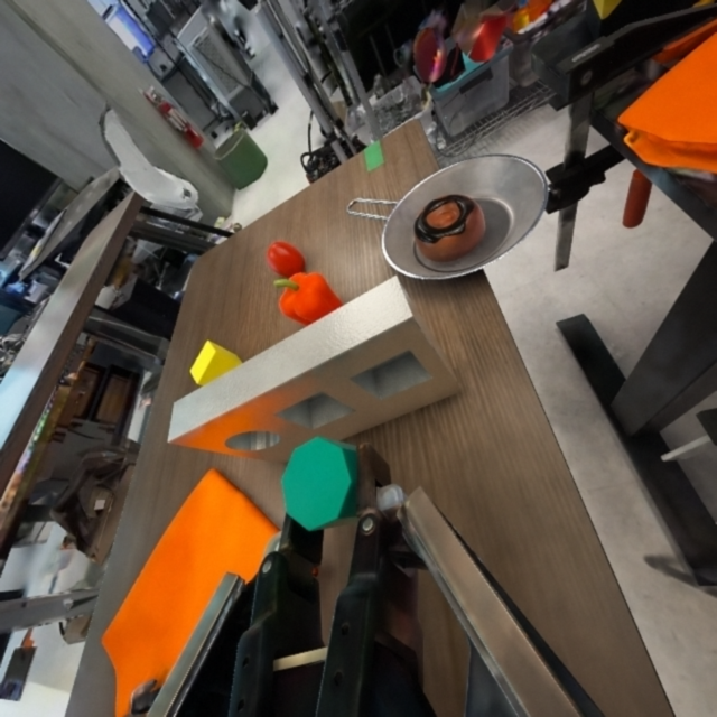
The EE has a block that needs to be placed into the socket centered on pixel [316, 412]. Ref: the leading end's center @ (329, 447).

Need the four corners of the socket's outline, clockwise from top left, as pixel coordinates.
(272, 414), (321, 391), (356, 410), (312, 429)
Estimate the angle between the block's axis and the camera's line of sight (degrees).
71.3 degrees
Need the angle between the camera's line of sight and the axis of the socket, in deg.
65.3 degrees
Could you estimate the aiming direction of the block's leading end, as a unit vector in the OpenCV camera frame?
[-0.29, -0.78, 0.55]
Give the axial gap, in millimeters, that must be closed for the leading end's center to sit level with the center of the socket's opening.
31 mm
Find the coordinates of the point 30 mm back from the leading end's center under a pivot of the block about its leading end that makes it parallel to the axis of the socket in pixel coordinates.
(338, 508)
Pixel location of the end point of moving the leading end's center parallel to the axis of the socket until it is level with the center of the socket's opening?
(322, 397)
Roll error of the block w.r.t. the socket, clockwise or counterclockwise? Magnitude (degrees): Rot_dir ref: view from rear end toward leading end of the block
counterclockwise, 1.6 degrees
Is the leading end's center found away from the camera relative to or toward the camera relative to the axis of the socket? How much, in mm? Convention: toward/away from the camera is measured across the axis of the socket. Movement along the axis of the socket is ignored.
toward, 20 mm
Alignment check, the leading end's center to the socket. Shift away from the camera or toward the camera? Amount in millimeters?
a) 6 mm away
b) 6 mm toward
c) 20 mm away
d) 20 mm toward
c
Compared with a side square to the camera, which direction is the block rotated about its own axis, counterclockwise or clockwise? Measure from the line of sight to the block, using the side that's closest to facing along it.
counterclockwise
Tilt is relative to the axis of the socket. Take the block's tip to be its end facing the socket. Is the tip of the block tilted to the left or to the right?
The tip is tilted to the left.
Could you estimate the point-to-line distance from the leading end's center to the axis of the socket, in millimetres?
21 mm
